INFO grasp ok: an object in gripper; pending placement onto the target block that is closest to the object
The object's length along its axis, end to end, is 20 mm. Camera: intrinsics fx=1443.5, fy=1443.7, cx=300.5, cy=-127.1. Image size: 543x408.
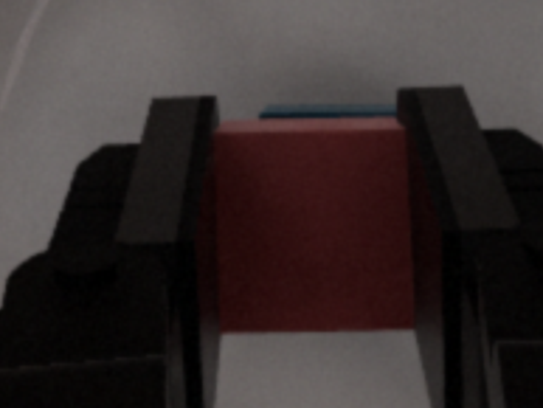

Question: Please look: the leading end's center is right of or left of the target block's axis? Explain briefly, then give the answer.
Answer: Leading end at (311, 206), target block at (342, 197)
Gap along the axis ≈ 9.8 mm
Pushed straight on, it lands at (311, 196)
Its miss has a component of 30.4 px left
Scale that way ≈ 8.28 px/mm
Offset = 30.4 / 8.28 = 3.7 mm
Answer: left
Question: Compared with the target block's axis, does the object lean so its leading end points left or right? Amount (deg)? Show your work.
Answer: Leading end at (311, 206)
20 mm back along its center line: (312, 230)
If it were straight, that would be at (309, 230)
The difference has a component of 2.5 px right
At about 9.97 px/mm, that's 2.5 / 9.97 = 0.3 mm
Its back end leans asin(0.3 / 20) = 1° that way, so its leading end points left
Answer: left, 1°
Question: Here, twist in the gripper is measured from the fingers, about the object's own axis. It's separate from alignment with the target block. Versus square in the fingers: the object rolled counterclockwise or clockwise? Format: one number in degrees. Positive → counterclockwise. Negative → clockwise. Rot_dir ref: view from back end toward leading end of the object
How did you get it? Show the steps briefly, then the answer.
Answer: Across its leading end, its midline runs from (222, 207) to (400, 204)
Square in the fingers, that would run from (222, 209) to (400, 202)
So it's rolled about 1° clockwise
Answer: -1
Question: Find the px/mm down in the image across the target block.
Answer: 8.4
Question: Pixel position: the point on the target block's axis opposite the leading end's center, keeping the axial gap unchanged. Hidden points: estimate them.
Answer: (343, 206)
